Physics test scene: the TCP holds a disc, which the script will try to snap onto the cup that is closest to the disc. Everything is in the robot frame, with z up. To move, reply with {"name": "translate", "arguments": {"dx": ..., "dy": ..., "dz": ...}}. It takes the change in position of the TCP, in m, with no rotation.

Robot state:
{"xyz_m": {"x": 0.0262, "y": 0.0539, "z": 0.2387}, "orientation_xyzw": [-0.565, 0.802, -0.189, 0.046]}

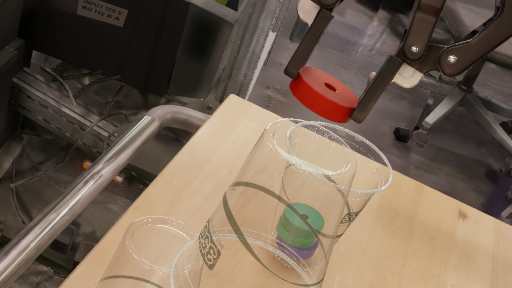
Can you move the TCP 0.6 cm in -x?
{"name": "translate", "arguments": {"dx": -0.0060, "dy": 0.0000, "dz": 0.0000}}

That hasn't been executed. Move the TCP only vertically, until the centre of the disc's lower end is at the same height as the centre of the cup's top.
{"name": "translate", "arguments": {"dx": 0.0000, "dy": 0.0000, "dz": -0.0197}}
